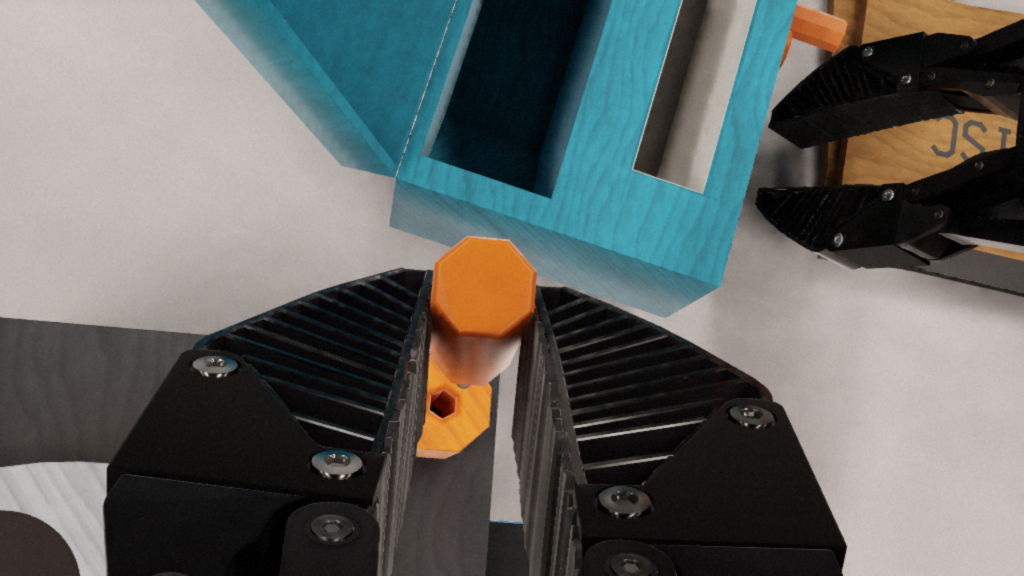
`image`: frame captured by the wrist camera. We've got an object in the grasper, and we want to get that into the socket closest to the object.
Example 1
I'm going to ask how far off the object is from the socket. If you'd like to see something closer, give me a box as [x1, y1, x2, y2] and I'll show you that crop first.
[380, 320, 500, 440]
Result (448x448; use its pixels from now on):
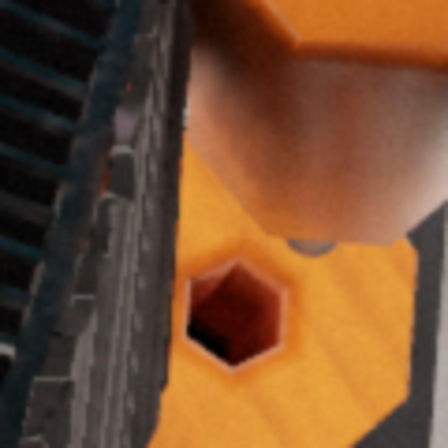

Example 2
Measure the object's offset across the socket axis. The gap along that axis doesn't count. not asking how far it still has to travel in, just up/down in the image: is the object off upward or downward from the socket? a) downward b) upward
b

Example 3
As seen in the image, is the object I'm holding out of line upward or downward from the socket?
upward

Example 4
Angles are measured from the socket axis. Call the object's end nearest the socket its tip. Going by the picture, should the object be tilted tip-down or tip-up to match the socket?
tip-up

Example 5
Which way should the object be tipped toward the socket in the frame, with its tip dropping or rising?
rising

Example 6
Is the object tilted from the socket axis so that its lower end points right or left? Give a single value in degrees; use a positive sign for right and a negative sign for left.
4

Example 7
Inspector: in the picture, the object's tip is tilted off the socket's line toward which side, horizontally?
Right

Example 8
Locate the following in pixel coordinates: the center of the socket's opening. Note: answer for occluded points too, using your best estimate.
(238, 310)

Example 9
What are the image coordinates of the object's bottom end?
(311, 230)

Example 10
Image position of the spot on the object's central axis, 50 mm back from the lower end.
(341, 91)

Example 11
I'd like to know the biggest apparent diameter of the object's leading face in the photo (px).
61 px

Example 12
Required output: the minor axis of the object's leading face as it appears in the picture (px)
60 px

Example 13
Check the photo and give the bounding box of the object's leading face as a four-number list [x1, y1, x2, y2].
[281, 200, 341, 260]

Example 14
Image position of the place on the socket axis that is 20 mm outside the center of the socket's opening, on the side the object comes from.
(265, 281)

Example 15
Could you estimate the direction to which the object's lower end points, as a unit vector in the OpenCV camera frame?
[-0.07, 0.21, 0.97]

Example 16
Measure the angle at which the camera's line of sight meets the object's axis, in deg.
8°

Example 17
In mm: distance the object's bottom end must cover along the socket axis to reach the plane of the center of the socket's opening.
Hard to tell when looking along the axis: about 0 to 24 mm. A look from the side would settle it.

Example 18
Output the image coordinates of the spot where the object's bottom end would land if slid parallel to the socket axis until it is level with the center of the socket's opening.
(284, 259)
